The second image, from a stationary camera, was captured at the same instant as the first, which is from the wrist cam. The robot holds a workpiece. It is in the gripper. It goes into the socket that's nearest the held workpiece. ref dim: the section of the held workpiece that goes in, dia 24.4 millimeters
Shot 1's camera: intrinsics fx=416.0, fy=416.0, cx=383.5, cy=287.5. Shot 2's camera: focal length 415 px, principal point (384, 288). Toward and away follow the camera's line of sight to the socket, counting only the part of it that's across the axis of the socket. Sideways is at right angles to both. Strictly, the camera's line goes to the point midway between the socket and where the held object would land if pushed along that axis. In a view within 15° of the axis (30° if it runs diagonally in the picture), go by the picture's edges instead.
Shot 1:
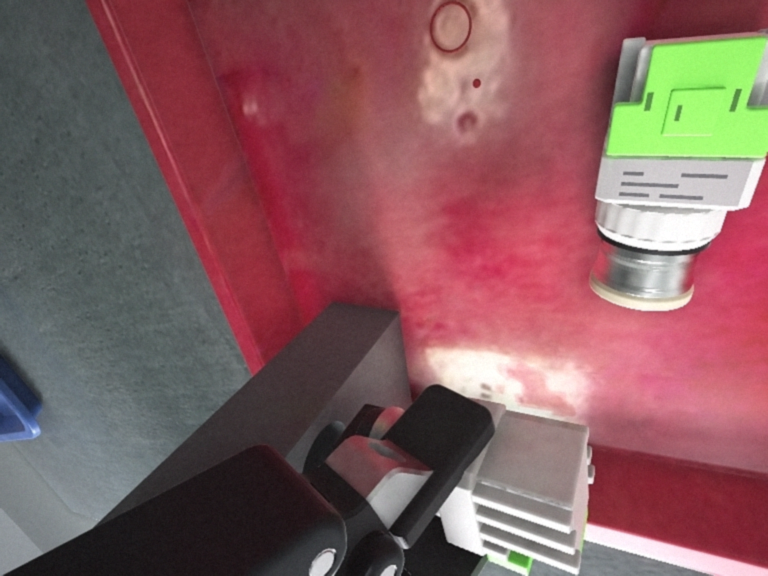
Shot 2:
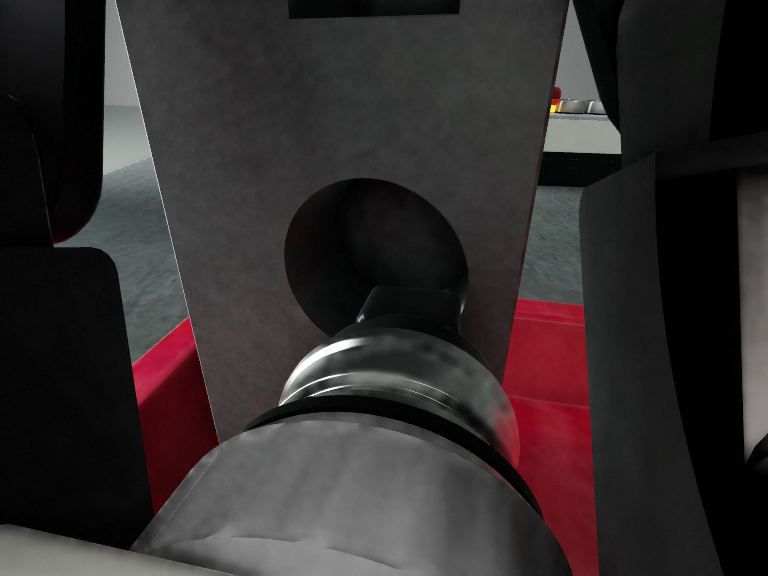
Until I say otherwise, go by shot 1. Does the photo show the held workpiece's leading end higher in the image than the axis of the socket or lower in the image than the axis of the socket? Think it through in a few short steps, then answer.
Leading end at (352, 434), socket at (327, 463)
Gap along the axis ≈ 7.3 mm
Pushed straight in, it lands at (334, 429)
Its miss has a component of 34.4 px toward the top of the picture
Scale that way ≈ 3.12 px/mm
Offset = 34.4 / 3.12 = 11.0 mm
Final answer: higher
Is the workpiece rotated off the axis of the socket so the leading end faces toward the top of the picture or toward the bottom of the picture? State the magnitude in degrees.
down, 1°
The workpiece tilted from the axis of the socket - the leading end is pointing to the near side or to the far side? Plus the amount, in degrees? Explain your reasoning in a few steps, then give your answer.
Leading end at (352, 434)
50 mm back along its center line: (497, 477)
If it were straight, that would be at (501, 481)
The difference has a component of 3.5 px to the near side
At about 0.56 px/mm, that's 3.5 / 0.56 = 6.2 mm
Its tail end leans asin(6.2 / 50) = 7° that way, so its leading end points to the far side
Final answer: far side, 7°
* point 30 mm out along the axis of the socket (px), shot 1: (406, 491)
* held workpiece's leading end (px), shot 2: (412, 357)
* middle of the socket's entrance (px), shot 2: (370, 275)
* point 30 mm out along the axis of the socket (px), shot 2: (256, 419)
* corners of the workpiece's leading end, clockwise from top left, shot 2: (372, 281), (462, 289), (447, 426), (370, 414)
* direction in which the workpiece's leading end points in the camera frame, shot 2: [0.19, -0.39, 0.90]
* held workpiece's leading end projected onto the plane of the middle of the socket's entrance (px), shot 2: (423, 330)
